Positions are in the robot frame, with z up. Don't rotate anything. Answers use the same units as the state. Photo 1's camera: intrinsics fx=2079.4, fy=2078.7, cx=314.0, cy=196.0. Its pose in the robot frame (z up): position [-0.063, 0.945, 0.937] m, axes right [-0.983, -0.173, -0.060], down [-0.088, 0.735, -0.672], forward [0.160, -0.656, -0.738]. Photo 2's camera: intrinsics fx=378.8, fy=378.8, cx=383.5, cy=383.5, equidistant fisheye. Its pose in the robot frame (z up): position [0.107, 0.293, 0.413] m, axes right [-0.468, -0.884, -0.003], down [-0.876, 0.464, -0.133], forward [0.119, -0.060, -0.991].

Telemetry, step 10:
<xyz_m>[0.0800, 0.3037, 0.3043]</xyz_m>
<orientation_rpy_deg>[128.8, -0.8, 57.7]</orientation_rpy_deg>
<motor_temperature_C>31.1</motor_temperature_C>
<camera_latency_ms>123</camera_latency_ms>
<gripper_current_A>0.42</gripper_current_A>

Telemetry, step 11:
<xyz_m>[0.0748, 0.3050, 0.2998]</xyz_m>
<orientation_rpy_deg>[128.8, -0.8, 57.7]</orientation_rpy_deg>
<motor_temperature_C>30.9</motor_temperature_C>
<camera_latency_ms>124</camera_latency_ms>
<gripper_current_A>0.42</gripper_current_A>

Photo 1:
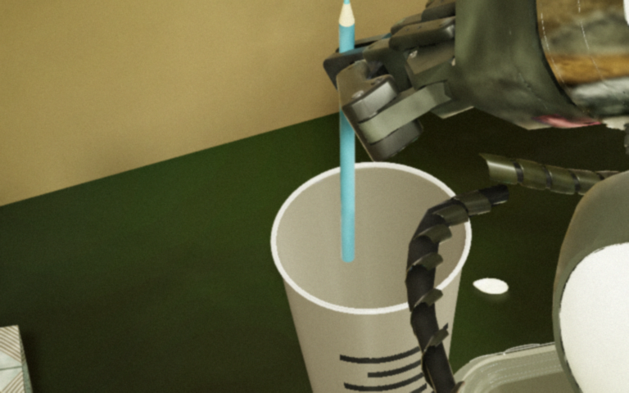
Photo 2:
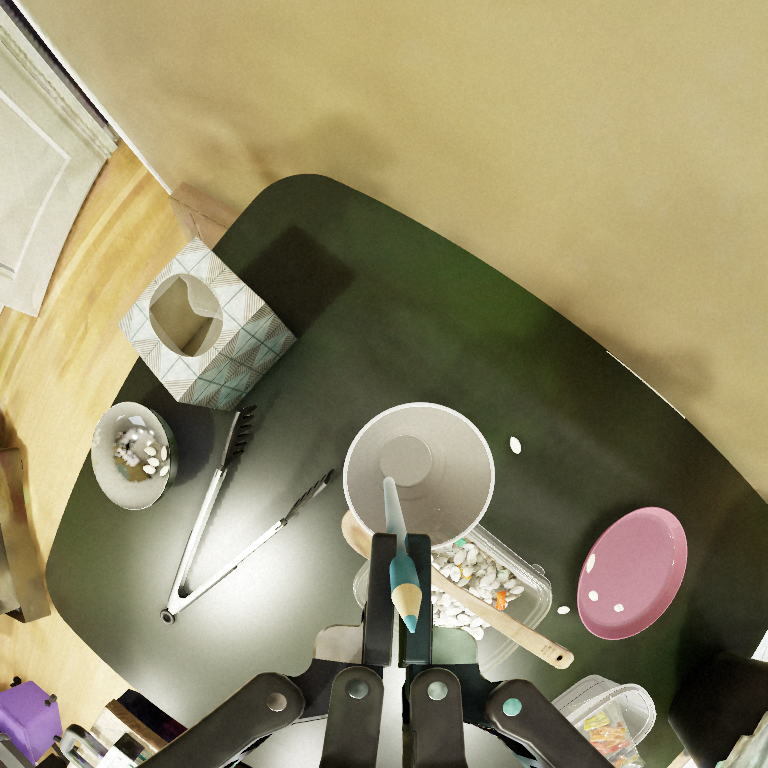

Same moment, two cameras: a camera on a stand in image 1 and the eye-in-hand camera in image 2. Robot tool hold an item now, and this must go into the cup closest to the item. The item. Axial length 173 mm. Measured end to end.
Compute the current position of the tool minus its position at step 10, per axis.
[-0.0052, 0.0013, -0.0045]
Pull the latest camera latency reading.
124 ms
